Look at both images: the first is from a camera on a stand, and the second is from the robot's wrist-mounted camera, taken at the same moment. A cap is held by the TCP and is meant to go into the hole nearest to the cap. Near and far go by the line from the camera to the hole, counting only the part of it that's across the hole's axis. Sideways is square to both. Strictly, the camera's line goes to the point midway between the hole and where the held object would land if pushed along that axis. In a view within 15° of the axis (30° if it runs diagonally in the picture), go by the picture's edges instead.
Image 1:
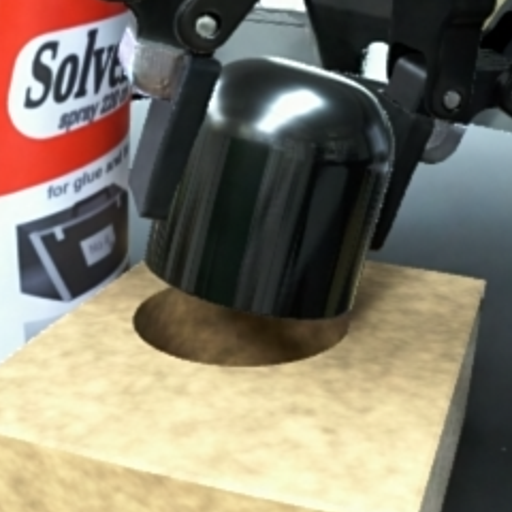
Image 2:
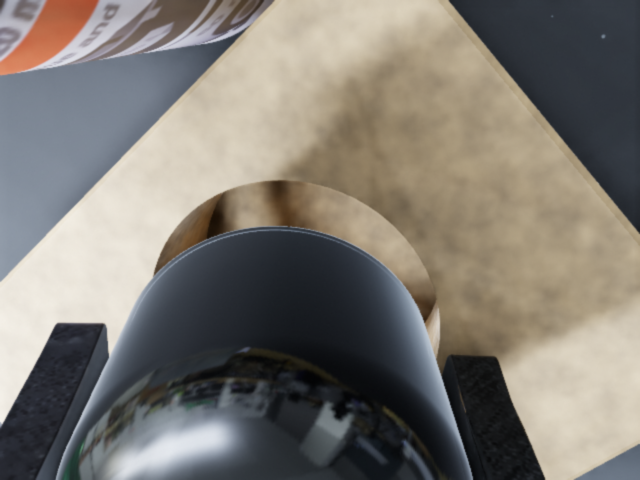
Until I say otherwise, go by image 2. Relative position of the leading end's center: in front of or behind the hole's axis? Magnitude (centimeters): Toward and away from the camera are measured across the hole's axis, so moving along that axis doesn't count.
0.27 cm behind
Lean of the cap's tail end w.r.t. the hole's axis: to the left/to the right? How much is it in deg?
11 deg right
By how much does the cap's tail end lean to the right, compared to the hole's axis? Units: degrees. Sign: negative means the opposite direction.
11
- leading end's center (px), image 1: [249, 277]
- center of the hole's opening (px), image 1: [241, 316]
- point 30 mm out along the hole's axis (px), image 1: [245, 200]
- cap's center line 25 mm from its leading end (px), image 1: [274, 178]
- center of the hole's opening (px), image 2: [289, 324]
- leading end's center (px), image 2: [276, 370]
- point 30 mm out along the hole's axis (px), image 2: [243, 415]
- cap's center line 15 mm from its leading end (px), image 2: [273, 423]
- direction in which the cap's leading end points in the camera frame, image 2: [-0.02, -0.36, 0.93]
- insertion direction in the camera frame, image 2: [0.18, -0.33, 0.93]
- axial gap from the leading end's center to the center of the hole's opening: 1.15 cm
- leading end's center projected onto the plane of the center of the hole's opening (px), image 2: [291, 339]
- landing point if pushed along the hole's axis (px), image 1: [247, 321]
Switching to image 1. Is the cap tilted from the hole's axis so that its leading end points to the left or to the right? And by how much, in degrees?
11 deg left
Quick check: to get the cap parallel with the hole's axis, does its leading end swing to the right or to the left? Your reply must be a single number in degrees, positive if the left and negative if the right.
-11
